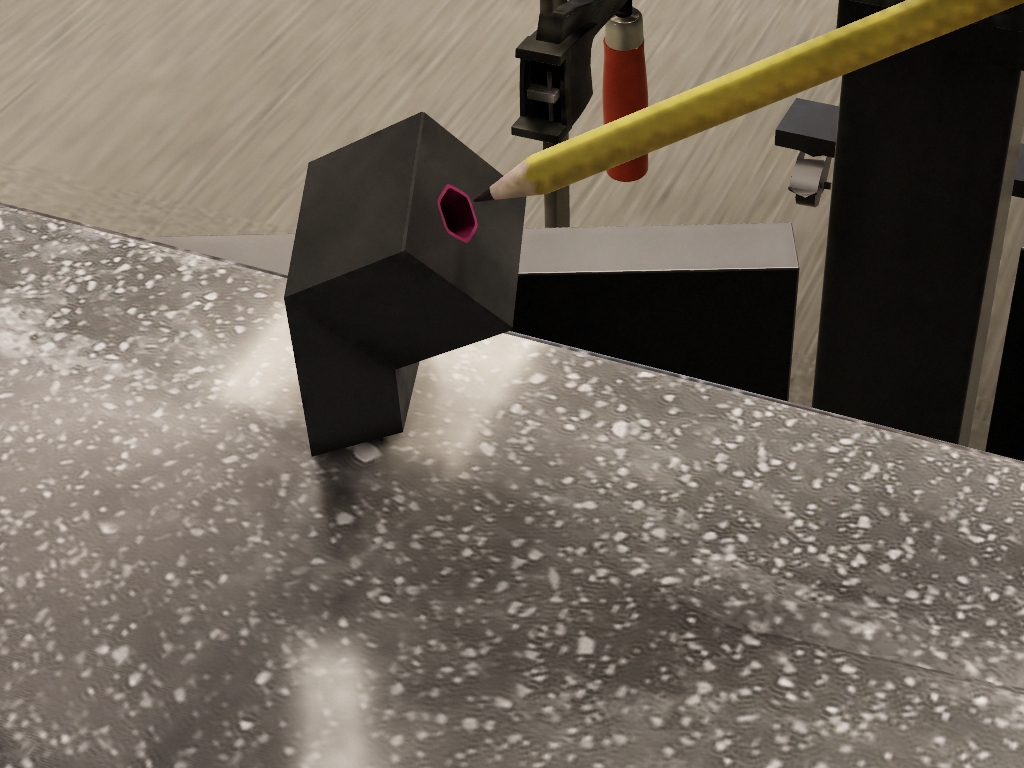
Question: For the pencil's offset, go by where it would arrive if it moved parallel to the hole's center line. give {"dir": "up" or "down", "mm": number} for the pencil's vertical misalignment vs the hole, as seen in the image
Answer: {"dir": "up", "mm": 1.0}
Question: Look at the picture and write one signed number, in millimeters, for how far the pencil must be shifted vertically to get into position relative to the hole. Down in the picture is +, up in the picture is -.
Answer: +1.0 mm
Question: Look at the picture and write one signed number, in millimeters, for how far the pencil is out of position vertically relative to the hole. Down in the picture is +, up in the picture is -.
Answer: -1.0 mm
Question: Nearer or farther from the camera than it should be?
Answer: farther
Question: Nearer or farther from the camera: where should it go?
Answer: nearer
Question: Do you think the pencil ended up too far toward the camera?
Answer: No
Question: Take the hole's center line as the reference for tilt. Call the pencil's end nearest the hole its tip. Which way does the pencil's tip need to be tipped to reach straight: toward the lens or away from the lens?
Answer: Away from the lens, by 13.6°.
